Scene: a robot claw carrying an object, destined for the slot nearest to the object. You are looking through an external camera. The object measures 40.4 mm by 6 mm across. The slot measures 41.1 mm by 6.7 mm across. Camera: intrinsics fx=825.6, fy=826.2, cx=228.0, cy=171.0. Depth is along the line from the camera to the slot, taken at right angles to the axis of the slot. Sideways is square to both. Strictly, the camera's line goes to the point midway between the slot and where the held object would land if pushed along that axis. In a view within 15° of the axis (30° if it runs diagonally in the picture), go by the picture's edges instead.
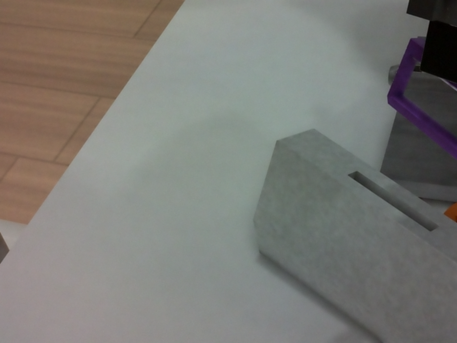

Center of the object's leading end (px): [425, 131]
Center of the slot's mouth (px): [392, 200]
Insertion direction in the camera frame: [-0.22, 0.82, 0.52]
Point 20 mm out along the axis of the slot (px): [409, 157]
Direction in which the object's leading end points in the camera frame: [-0.25, 0.81, 0.53]
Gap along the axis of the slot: 35 mm
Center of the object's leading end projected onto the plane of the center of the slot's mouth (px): [393, 209]
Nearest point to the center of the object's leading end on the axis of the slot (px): [423, 122]
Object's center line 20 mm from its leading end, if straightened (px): [445, 82]
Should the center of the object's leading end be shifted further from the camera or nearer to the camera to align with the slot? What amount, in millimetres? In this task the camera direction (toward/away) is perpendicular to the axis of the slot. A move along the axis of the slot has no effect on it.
Further, 6 mm
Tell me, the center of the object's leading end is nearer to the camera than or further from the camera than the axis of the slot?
Nearer
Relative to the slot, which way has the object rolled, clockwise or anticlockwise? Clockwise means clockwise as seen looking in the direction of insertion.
Clockwise
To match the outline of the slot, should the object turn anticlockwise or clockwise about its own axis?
Anticlockwise
